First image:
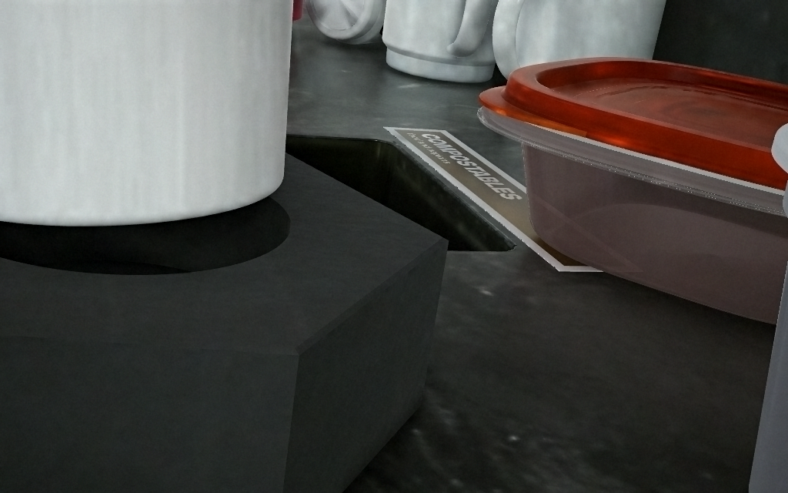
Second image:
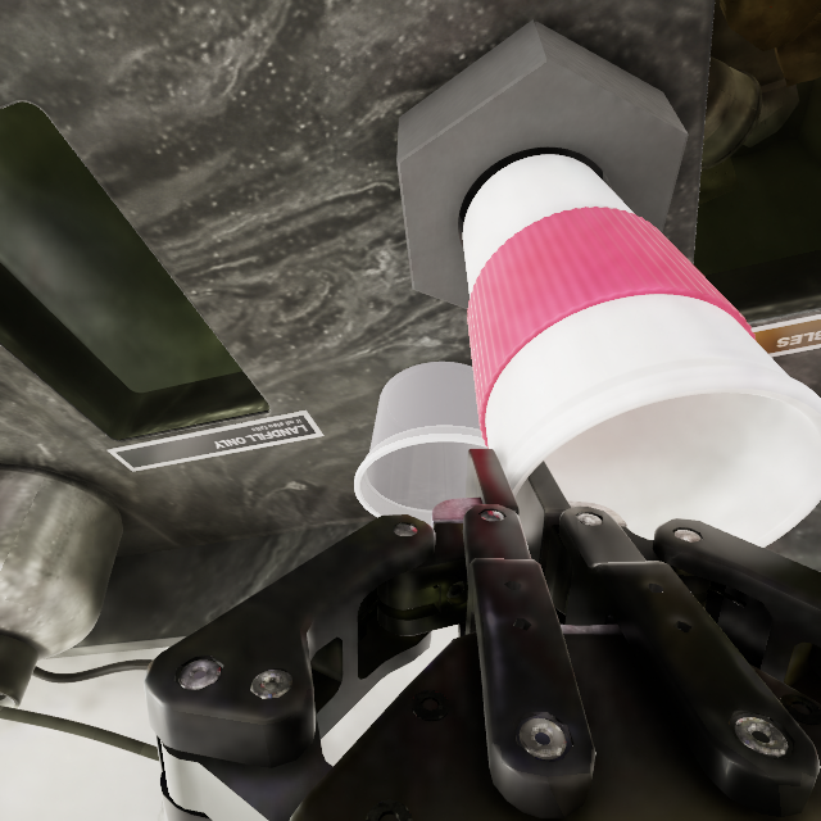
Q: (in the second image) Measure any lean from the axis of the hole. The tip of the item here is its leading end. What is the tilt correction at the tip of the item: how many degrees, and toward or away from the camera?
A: 5° toward the camera
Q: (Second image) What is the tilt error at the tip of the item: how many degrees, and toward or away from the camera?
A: 5° away from the camera
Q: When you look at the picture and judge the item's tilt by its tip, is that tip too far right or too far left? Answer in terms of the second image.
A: The tip is too far left.
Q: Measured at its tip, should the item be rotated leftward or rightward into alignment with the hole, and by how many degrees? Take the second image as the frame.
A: Rightward, 6°
